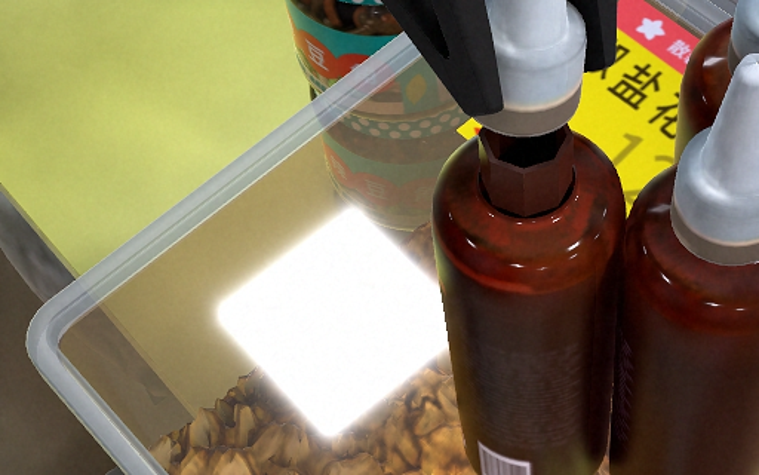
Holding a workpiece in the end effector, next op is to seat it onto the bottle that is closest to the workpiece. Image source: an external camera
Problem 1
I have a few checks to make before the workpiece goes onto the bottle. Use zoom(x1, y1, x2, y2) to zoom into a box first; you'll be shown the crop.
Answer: zoom(390, 0, 670, 280)
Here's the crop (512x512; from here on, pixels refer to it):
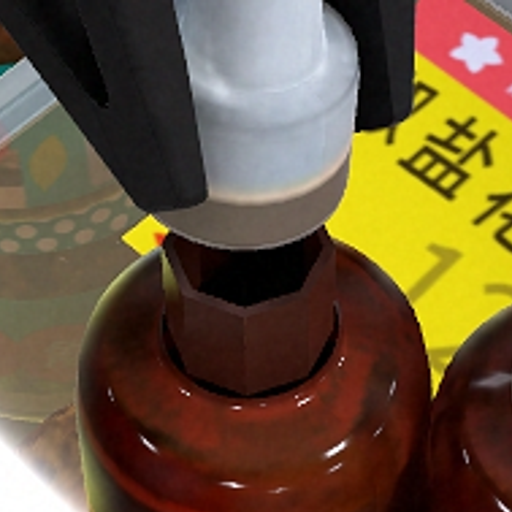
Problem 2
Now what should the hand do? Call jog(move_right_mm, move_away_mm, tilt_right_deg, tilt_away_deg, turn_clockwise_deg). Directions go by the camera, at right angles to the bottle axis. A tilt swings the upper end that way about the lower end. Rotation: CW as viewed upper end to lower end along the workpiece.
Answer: jog(0.9, -3.4, -5, -7, 0)
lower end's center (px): (237, 172)
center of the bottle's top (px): (247, 245)
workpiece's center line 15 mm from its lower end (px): (246, 86)
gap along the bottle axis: 11.0 mm
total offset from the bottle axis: 3.6 mm
